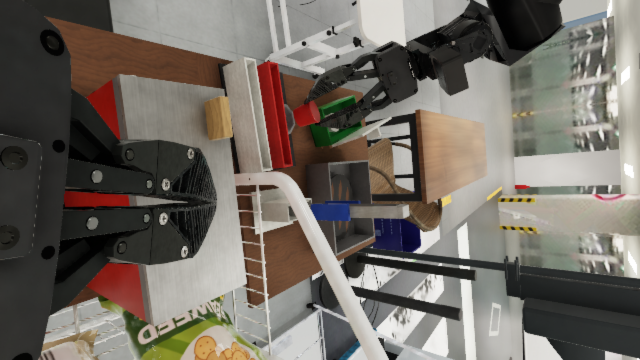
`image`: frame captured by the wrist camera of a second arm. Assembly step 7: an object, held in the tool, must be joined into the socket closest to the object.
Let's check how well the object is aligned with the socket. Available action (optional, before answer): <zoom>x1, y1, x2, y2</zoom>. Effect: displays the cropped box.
<zoom>250, 90, 350, 190</zoom>
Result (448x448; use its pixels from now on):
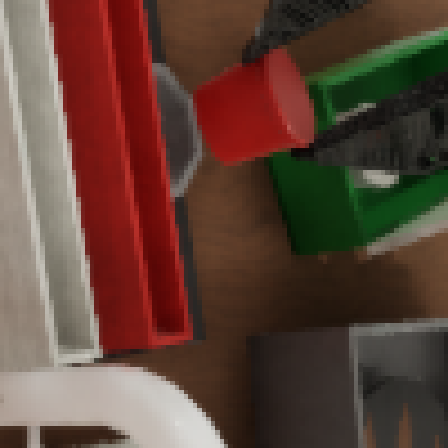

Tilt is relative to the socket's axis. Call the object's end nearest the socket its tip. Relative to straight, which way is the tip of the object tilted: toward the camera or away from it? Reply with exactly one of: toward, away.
toward

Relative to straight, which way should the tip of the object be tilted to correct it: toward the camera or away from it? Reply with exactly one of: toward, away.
away

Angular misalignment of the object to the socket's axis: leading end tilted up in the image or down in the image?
Down

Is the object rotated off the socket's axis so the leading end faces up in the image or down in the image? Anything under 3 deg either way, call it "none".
Down

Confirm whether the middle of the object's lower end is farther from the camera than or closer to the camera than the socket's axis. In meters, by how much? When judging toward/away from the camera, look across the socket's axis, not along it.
Hard to tell from this view: somewhere between 0.000 m and 0.011 m farther. A closer look or another angle would help.

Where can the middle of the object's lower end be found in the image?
(214, 125)

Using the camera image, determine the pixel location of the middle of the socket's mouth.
(153, 130)

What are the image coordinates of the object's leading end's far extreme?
(230, 123)

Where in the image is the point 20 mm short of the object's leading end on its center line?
(259, 107)

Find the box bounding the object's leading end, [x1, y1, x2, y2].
[192, 85, 235, 165]

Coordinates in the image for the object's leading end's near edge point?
(198, 127)

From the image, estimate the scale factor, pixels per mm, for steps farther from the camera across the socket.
1.7

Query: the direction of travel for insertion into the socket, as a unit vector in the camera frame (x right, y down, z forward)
[-0.78, 0.04, 0.62]

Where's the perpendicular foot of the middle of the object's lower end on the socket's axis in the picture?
(209, 117)

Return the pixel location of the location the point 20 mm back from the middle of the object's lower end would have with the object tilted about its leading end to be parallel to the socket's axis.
(253, 116)

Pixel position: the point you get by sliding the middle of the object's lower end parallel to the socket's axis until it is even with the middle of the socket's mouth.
(158, 138)
